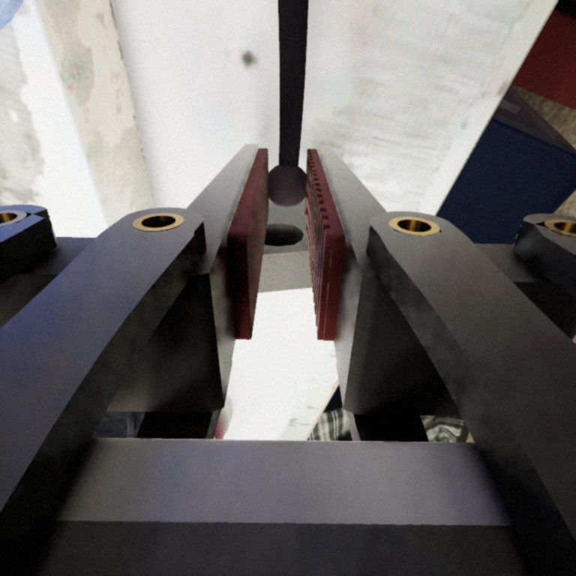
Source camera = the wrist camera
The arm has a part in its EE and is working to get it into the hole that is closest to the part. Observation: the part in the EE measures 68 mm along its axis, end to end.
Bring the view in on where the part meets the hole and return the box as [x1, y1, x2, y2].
[130, 20, 410, 300]
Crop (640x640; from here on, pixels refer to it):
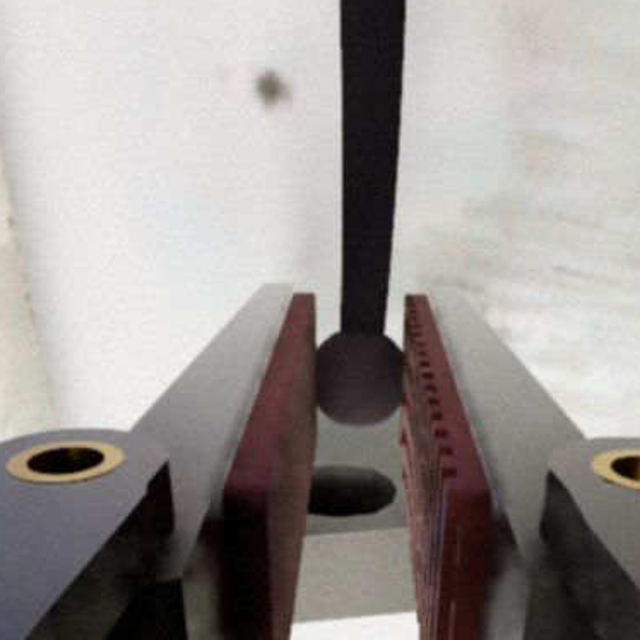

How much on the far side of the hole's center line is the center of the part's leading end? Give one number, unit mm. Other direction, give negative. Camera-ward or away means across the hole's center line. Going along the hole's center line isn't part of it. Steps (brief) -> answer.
Leading end at (358, 425), hole at (337, 490)
Gap along the axis ≈ 13.4 mm
Pushed straight in, it lands at (358, 501)
Its miss has a component of 11.3 px toward the camera
Scale that way ≈ 3.48 px/mm
Offset = 11.3 / 3.48 = 3.2 mm
Answer: -3.2

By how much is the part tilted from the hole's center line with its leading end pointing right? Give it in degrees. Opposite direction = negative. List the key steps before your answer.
Leading end at (358, 425)
30 mm back along its center line: (360, 205)
If it were straight, that would be at (359, 210)
The difference has a component of 1.1 px right
At about 7.93 px/mm, that's 1.1 / 7.93 = 0.1 mm
Its tail end leans asin(0.1 / 30) = 0° that way
Answer: 0

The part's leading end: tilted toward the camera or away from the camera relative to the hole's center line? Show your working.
Leading end at (358, 425)
30 mm back along its center line: (360, 205)
If it were straight, that would be at (359, 210)
The difference has a component of 5.8 px away from the camera
At about 2.4 px/mm, that's 5.8 / 2.4 = 2.4 mm
Its tail end leans asin(2.4 / 30) = 5° that way, so its leading end points toward the camera
Answer: Toward

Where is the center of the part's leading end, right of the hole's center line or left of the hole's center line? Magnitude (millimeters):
3.3 mm right
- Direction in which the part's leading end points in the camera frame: [-0.01, 0.80, 0.60]
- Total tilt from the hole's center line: 5°
